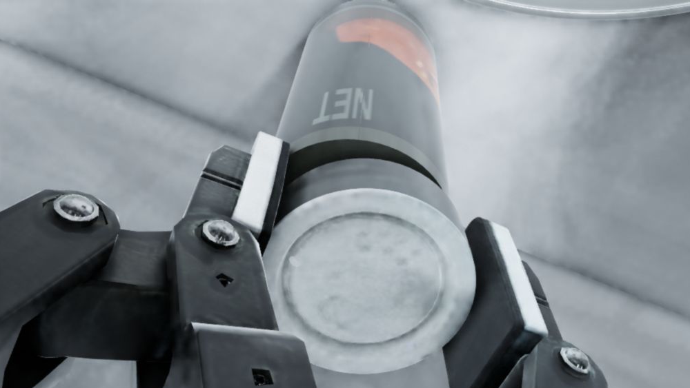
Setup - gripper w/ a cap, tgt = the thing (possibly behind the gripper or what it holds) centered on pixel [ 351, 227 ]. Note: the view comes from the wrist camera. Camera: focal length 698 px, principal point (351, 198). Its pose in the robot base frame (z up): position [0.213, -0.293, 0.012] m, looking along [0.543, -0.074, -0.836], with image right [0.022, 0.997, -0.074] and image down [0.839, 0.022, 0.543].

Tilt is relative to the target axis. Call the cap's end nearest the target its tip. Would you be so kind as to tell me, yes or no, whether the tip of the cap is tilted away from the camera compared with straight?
Yes
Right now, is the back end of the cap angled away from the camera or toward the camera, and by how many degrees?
Toward the camera, 5 degrees
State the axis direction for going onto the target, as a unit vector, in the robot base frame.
[0.00, 0.00, -1.00]
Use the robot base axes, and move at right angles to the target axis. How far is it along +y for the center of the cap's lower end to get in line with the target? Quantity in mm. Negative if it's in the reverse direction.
-2.4
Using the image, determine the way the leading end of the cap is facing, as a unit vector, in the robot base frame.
[0.08, -0.09, -0.99]
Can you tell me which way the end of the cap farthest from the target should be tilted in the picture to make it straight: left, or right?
Left
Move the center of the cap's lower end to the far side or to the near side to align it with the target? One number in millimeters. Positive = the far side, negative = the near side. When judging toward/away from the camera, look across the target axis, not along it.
-1.4
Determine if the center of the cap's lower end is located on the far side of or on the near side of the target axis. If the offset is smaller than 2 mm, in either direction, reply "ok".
ok
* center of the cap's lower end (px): (362, 251)
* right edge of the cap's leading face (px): (463, 258)
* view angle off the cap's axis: 33°
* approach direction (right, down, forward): [0.07, -0.54, 0.84]
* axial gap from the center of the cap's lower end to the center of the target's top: 5.8 mm
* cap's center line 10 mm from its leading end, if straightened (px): (358, 284)
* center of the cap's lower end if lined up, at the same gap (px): (349, 244)
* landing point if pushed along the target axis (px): (363, 234)
